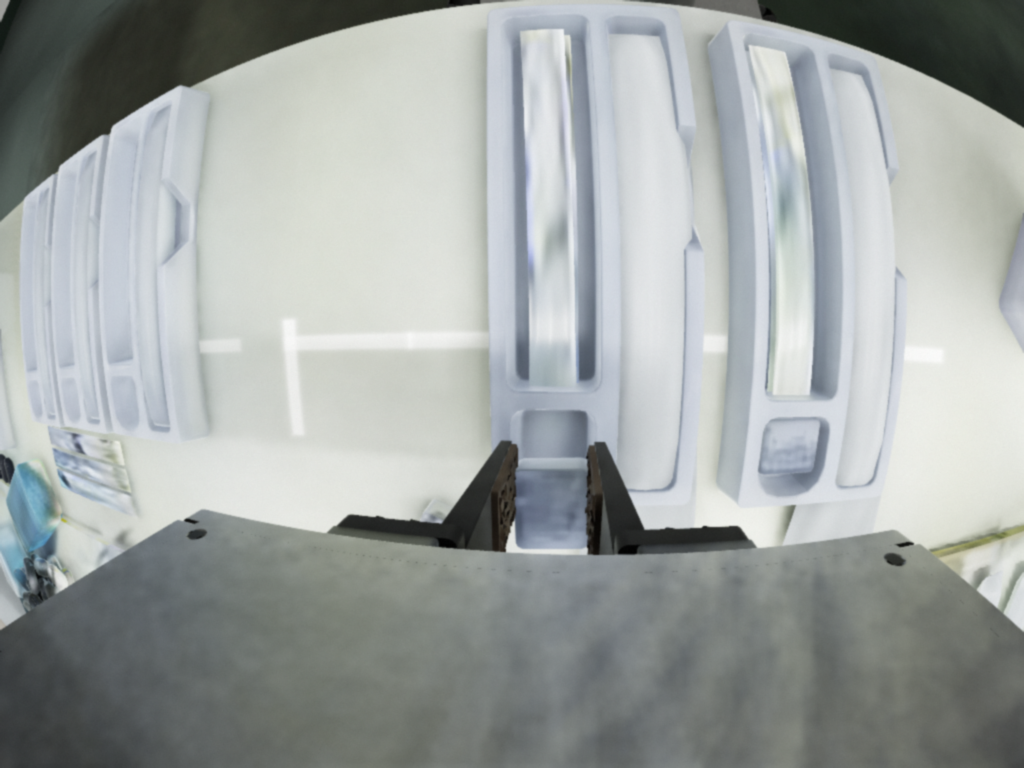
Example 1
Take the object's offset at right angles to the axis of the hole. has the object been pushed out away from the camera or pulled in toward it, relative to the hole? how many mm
pushed out away from the camera, 11.1 mm

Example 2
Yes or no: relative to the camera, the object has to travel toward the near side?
Yes

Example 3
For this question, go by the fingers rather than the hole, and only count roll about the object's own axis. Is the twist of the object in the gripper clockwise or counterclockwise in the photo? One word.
counterclockwise

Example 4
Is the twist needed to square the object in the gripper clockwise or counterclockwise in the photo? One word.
clockwise

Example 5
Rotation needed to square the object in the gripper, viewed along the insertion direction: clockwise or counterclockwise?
Clockwise

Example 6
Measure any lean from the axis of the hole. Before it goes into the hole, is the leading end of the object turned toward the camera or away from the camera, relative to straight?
away

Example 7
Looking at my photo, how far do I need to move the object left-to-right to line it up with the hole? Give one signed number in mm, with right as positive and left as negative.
-3.1 mm

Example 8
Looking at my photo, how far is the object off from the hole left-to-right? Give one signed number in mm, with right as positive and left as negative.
+3.1 mm
